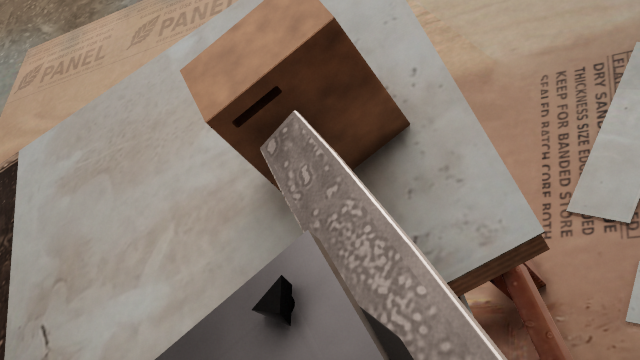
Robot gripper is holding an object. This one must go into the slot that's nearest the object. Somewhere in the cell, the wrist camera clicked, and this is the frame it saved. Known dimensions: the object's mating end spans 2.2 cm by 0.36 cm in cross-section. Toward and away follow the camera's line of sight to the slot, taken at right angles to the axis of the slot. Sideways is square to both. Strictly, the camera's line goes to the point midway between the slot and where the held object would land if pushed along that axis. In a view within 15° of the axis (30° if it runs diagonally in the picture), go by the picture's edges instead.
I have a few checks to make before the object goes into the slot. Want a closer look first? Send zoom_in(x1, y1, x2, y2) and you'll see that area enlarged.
zoom_in(110, 0, 390, 280)
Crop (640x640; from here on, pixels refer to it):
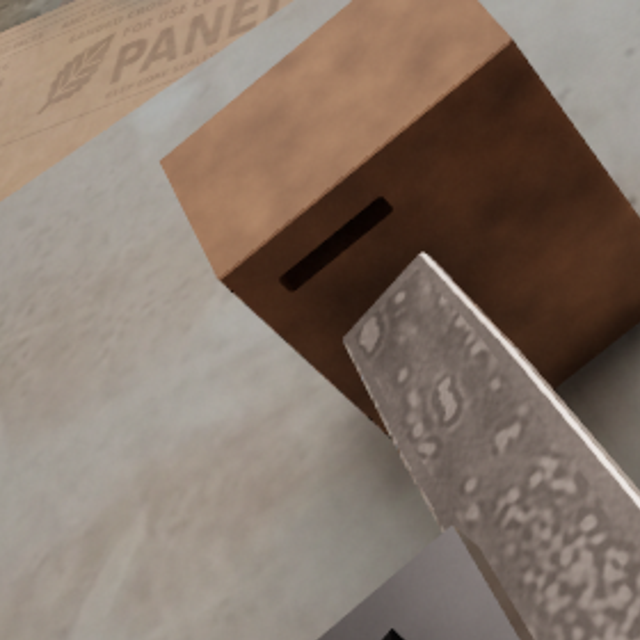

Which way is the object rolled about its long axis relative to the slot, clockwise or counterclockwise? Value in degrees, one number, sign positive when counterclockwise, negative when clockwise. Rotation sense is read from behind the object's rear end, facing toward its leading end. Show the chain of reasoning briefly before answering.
Across its leading end, its midline runs from (346, 344) to (428, 254)
Matched to the slot, that would run from (340, 339) to (434, 260)
So it's rolled about 10° counterclockwise
Answer: 10

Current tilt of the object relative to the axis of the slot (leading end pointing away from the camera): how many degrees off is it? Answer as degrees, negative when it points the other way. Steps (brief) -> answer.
Leading end at (387, 300)
50 mm back along its center line: (521, 491)
If it were straight, that would be at (512, 502)
The difference has a component of 4.8 px toward the camera
At about 4.76 px/mm, that's 4.8 / 4.76 = 1.0 mm
Its rear end leans asin(1.0 / 50) = 1° that way, so its leading end points away from the camera
Answer: 1

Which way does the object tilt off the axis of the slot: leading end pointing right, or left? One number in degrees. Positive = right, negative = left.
-2

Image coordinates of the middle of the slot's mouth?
(335, 244)

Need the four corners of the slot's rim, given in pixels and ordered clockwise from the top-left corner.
(276, 279), (381, 194), (394, 209), (291, 293)

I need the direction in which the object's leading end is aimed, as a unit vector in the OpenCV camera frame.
[-0.41, -0.57, 0.71]

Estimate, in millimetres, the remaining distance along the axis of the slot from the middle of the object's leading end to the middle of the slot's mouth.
19.1 mm

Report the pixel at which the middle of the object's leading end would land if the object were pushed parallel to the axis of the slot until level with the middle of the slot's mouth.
(347, 236)
